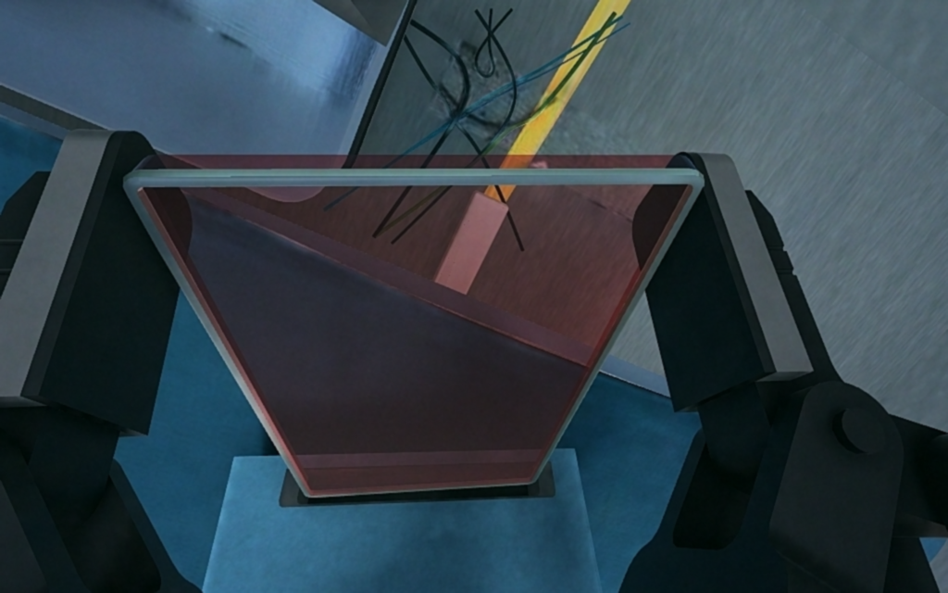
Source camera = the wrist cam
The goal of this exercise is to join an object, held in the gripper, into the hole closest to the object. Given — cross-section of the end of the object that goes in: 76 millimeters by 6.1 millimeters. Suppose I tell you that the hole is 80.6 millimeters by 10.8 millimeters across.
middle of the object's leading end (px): (424, 483)
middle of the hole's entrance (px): (422, 482)
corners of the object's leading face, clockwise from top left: (311, 480), (530, 467), (533, 485), (308, 499)
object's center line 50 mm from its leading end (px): (425, 412)
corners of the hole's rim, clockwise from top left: (301, 470), (536, 463), (540, 495), (296, 504)
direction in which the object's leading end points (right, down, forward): [-0.09, 0.66, 0.75]
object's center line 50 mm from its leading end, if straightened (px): (430, 423)
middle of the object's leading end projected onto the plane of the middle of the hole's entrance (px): (424, 485)
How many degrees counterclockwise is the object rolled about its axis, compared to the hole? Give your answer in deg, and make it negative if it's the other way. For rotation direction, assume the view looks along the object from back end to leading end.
1
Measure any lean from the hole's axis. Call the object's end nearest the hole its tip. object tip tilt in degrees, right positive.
2
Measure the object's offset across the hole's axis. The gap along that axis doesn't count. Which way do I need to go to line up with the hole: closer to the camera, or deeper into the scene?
Deeper into the scene.
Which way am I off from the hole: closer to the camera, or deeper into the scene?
Closer to the camera.
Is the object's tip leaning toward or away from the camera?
It's leaning toward the camera.
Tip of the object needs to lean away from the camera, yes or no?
Yes
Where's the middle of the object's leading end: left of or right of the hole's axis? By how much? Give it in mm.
right, 0.7 mm
